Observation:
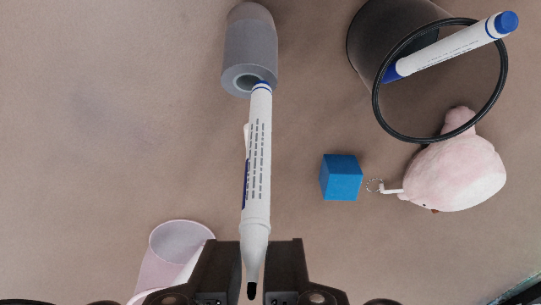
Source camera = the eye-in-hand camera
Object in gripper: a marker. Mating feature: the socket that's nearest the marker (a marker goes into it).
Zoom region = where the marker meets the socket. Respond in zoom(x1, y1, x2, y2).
zoom(180, 20, 330, 170)
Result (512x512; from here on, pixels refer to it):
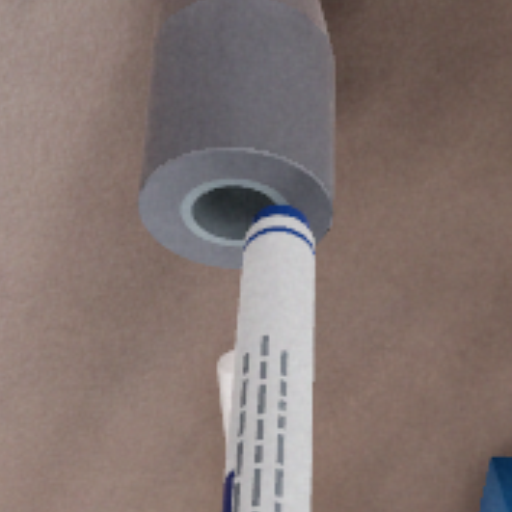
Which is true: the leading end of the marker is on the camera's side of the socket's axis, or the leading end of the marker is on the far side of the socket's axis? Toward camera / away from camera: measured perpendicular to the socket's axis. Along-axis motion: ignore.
camera's side
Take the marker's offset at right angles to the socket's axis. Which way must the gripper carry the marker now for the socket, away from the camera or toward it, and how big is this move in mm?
Away from the camera, 11 mm.
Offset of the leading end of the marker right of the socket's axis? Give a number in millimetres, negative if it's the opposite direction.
9
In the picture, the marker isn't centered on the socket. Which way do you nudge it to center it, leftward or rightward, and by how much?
Leftward, 9 mm
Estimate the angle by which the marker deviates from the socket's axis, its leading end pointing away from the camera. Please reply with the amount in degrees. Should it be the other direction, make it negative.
15
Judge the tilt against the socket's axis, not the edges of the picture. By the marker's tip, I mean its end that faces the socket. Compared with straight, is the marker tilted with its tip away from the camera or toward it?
It's tilted with its tip away from the camera.
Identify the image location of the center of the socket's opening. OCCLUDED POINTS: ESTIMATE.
[235, 213]
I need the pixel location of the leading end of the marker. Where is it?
[280, 226]
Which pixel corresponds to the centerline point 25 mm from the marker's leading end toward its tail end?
[276, 313]
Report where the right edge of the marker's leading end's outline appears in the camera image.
[310, 228]
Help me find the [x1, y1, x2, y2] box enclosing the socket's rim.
[191, 186, 279, 240]
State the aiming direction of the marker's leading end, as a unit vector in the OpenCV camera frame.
[0.02, -0.74, 0.67]
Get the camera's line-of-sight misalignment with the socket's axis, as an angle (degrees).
53
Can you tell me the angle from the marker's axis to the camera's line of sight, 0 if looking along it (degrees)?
38
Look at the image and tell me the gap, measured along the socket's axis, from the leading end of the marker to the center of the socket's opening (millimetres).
11
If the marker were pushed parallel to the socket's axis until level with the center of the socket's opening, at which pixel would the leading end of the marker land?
[281, 182]
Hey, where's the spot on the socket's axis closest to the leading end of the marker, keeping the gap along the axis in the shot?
[233, 257]
